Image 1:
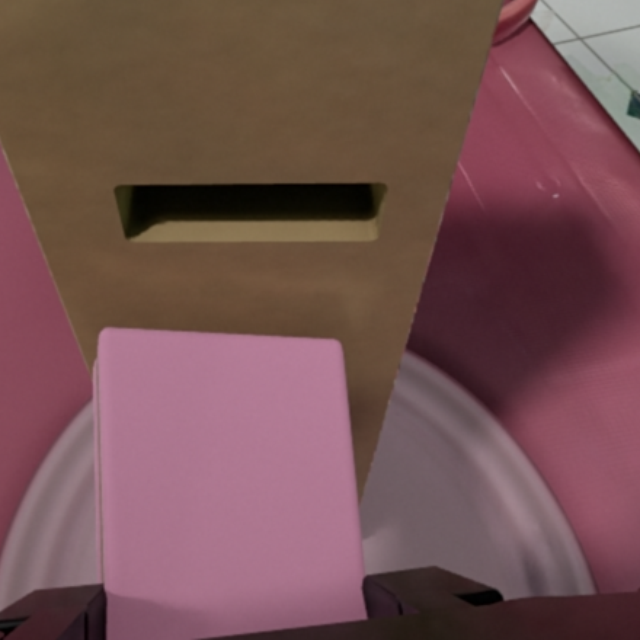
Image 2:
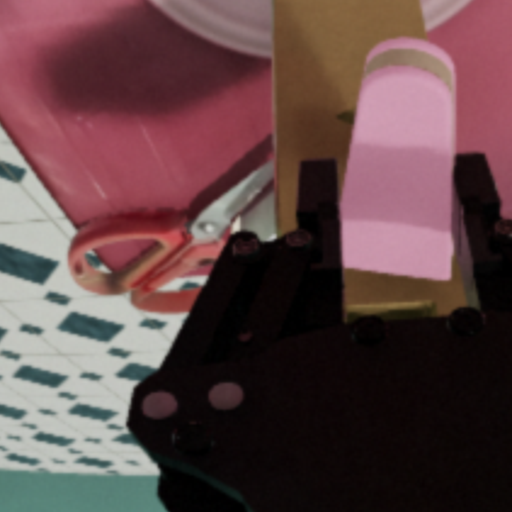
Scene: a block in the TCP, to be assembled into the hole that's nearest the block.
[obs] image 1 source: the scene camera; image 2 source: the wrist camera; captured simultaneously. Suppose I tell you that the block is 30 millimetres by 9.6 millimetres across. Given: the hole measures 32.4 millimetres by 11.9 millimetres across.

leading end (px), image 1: (217, 349)
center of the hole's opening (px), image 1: (250, 213)
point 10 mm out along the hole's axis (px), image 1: (250, 287)
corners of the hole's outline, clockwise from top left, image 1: (112, 184), (389, 182), (378, 240), (125, 242)
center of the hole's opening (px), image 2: (376, 324)
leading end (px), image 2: (392, 258)
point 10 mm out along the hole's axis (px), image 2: (380, 309)
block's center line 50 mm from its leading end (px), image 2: (404, 152)
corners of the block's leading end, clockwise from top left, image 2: (337, 233), (453, 249), (449, 282), (330, 266)
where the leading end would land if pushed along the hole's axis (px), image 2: (387, 276)
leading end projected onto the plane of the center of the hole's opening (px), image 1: (219, 274)
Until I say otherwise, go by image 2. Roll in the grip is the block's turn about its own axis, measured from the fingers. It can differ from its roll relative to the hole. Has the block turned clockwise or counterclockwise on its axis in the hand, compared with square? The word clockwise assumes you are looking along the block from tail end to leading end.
clockwise
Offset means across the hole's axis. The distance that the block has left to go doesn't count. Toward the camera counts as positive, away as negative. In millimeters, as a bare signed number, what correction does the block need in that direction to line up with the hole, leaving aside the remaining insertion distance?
15
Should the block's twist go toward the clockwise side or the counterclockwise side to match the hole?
counterclockwise
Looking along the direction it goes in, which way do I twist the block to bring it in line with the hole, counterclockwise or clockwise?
Twist it 14° counterclockwise.
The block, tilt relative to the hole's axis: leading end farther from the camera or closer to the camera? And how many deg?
farther, 3 degrees
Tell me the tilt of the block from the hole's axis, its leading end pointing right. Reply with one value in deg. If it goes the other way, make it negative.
+3
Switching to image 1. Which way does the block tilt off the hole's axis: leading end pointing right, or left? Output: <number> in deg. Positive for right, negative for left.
-4
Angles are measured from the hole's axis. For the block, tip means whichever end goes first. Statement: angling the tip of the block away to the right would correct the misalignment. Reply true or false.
true
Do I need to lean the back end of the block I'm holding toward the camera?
No.
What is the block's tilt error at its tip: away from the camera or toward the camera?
The tip is off by 2° away from the camera.
